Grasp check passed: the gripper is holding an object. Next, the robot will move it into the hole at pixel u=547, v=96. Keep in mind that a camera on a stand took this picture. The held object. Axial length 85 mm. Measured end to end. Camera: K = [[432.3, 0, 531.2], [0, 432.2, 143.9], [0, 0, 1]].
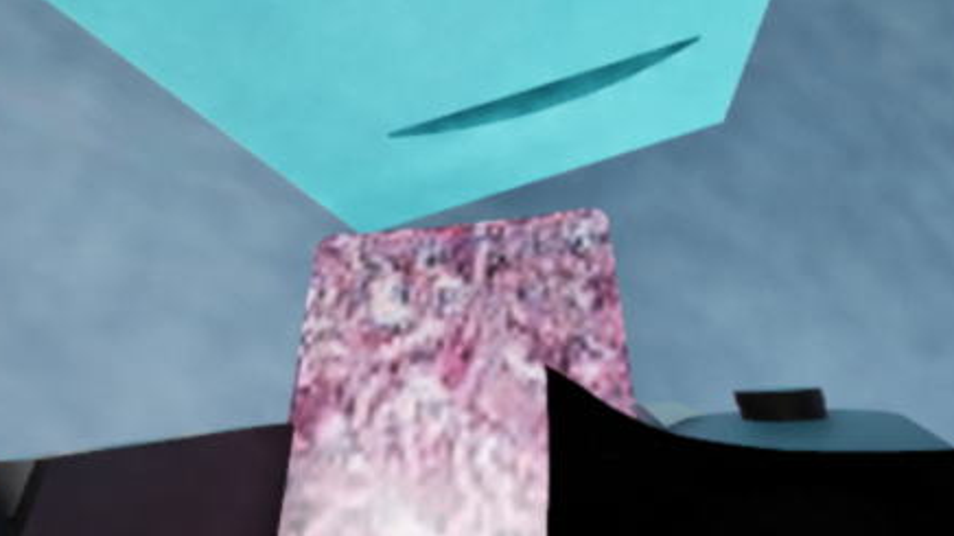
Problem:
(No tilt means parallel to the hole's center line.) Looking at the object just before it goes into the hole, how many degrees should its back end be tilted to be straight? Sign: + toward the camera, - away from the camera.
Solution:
+6°

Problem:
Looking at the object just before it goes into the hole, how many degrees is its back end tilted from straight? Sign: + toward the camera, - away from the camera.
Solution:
-6°

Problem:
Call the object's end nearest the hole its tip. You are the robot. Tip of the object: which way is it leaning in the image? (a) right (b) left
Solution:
a

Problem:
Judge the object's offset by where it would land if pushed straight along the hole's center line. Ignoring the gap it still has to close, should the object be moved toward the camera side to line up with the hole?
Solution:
Yes

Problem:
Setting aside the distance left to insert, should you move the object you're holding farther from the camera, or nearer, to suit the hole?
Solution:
Nearer

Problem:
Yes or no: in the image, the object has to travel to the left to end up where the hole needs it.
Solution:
No
